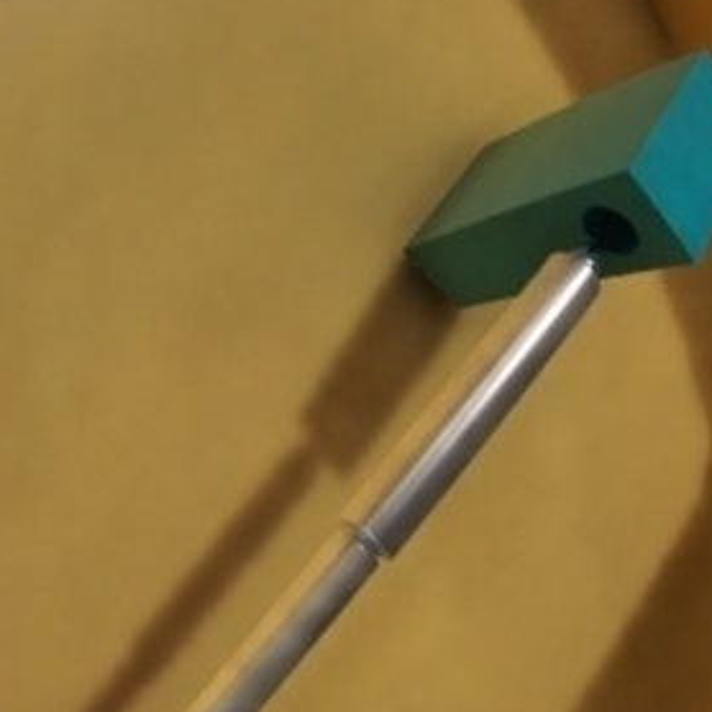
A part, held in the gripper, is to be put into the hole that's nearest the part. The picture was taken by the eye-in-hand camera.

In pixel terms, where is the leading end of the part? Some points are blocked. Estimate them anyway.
[598, 245]
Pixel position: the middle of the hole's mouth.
[610, 231]
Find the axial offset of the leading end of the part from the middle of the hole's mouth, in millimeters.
3.4 mm
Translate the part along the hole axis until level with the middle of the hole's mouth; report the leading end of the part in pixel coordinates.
[607, 230]
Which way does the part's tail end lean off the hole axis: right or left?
left
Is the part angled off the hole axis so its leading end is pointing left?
no
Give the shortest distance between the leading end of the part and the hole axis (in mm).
0.4 mm
